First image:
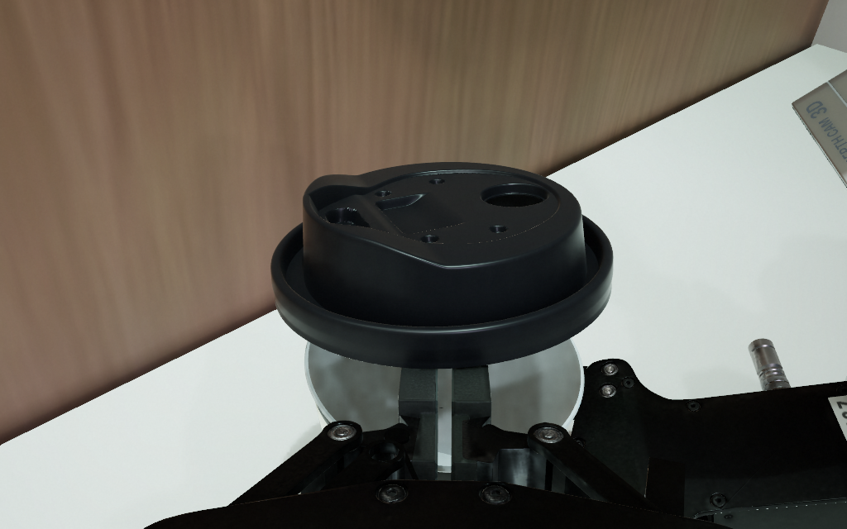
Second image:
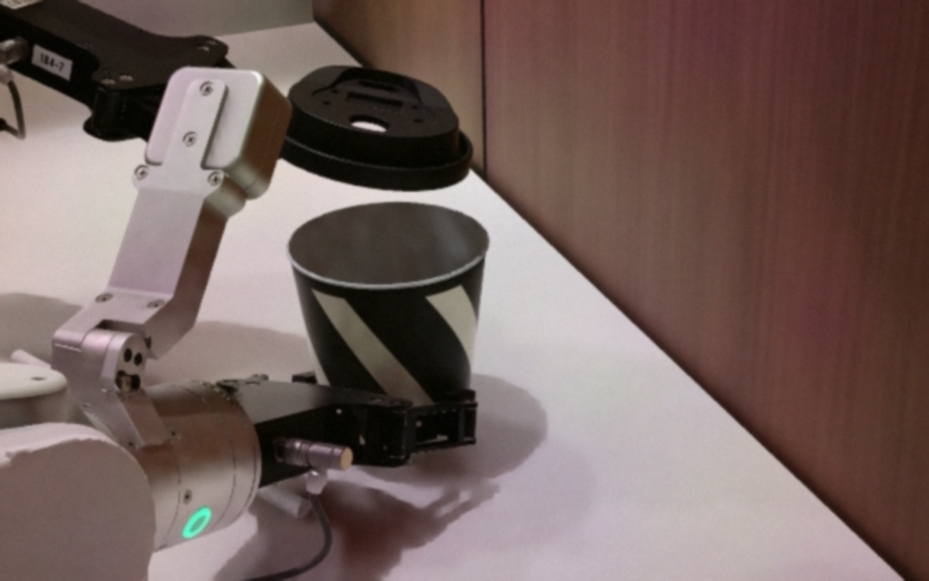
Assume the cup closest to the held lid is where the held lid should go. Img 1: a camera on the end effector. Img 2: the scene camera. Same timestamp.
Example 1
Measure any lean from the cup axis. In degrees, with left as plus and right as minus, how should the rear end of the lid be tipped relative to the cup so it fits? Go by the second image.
+13°
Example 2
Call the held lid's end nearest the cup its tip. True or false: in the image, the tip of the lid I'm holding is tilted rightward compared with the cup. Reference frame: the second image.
False
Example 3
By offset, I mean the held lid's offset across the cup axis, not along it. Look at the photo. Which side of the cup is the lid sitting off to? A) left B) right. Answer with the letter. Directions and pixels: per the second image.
A
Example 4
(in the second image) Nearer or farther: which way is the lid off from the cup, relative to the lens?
Farther
